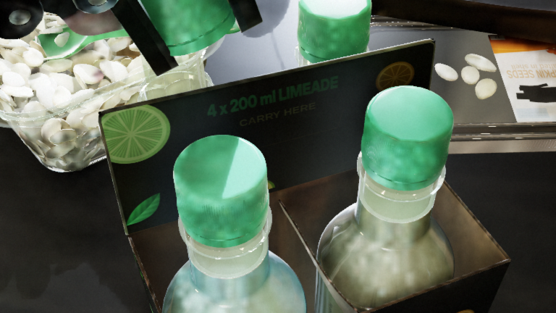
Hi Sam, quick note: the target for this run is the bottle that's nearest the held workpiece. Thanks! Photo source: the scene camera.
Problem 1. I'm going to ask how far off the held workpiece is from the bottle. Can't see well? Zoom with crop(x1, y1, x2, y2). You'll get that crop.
crop(100, 0, 290, 190)
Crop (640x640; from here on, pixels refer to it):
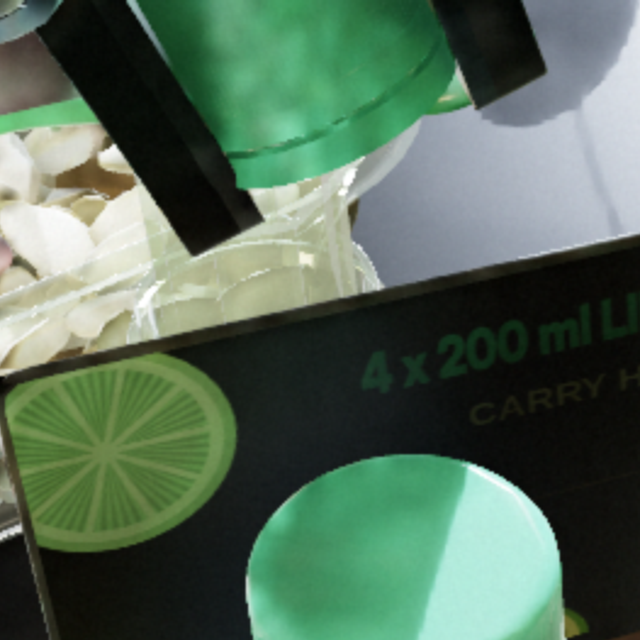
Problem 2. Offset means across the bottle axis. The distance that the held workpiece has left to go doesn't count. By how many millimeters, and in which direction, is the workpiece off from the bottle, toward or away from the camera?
5.1 mm toward the camera
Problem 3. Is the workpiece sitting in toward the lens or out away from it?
in
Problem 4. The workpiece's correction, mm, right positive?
-9.3 mm
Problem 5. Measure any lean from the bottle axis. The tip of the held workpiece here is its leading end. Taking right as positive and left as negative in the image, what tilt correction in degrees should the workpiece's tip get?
-19°
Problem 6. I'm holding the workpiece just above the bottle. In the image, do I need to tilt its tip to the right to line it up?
No
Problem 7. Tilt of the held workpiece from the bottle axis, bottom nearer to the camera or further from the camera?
nearer
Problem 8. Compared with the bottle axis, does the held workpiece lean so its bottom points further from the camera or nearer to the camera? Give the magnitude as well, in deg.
13 deg nearer
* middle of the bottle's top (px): [238, 174]
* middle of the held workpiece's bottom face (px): [333, 111]
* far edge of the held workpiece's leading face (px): [332, 56]
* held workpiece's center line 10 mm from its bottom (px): [284, 15]
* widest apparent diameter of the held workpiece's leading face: 272 px
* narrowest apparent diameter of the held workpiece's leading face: 105 px
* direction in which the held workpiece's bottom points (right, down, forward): [0.36, 0.75, 0.56]
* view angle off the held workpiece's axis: 68 deg
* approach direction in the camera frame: [0.01, 0.68, 0.73]
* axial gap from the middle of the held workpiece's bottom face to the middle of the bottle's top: 9.7 mm
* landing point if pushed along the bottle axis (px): [342, 196]
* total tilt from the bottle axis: 23 deg
